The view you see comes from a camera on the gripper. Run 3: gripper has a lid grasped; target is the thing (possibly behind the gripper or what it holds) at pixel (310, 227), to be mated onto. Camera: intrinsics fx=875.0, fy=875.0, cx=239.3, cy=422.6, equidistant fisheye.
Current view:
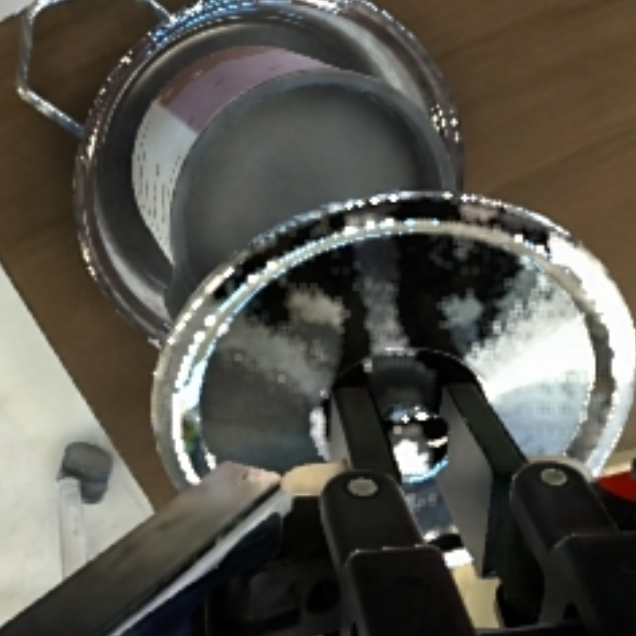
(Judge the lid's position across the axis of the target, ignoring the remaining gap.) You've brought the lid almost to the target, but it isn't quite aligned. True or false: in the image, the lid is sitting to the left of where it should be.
False
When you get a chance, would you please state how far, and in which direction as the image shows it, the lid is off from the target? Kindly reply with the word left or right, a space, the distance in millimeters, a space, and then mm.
right 9.5 mm
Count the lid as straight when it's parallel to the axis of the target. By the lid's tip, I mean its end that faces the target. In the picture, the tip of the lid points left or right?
right
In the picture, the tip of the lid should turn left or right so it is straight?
left
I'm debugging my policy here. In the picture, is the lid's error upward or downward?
Downward
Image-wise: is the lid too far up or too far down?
Too far down
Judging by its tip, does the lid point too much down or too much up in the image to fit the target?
up
